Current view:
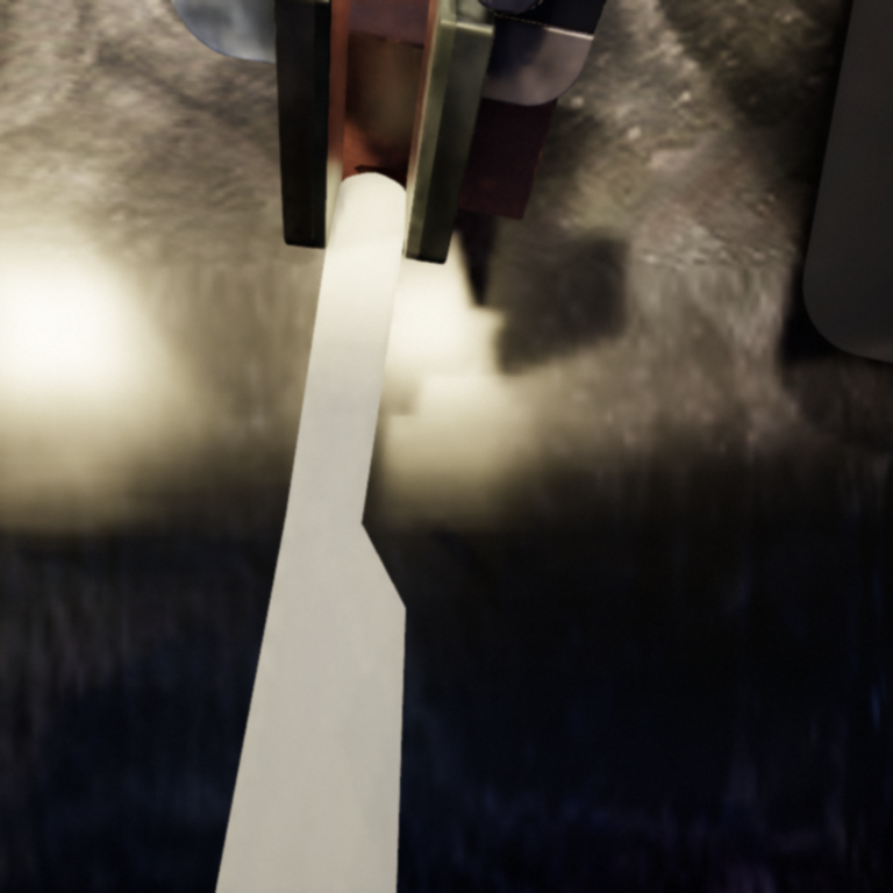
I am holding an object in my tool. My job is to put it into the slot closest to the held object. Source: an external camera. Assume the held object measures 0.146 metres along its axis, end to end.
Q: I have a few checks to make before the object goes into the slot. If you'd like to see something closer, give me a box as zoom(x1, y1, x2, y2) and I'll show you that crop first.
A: zoom(170, 0, 530, 360)
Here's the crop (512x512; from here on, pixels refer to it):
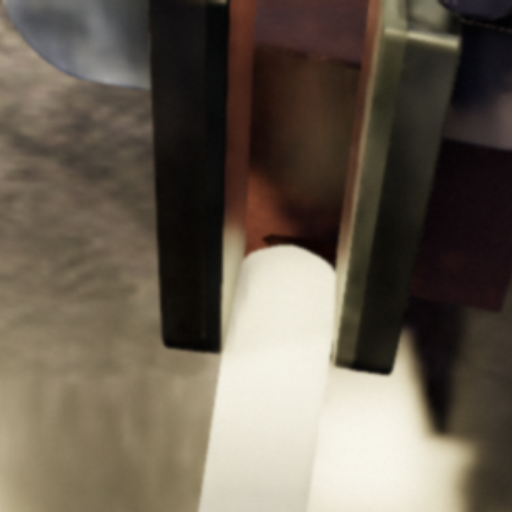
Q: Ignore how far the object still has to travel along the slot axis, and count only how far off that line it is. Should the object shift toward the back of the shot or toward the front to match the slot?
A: Toward the back
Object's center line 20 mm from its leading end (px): (278, 357)
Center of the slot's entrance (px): (311, 247)
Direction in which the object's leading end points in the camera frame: [0.00, -0.84, 0.54]
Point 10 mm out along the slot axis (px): (299, 292)
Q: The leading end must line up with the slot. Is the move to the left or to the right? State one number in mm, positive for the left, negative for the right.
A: -3
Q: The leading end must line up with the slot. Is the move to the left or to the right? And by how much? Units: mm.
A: 3 mm right
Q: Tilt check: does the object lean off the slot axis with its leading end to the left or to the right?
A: Left
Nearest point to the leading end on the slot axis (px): (302, 281)
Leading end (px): (290, 250)
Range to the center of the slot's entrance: 13.2 cm
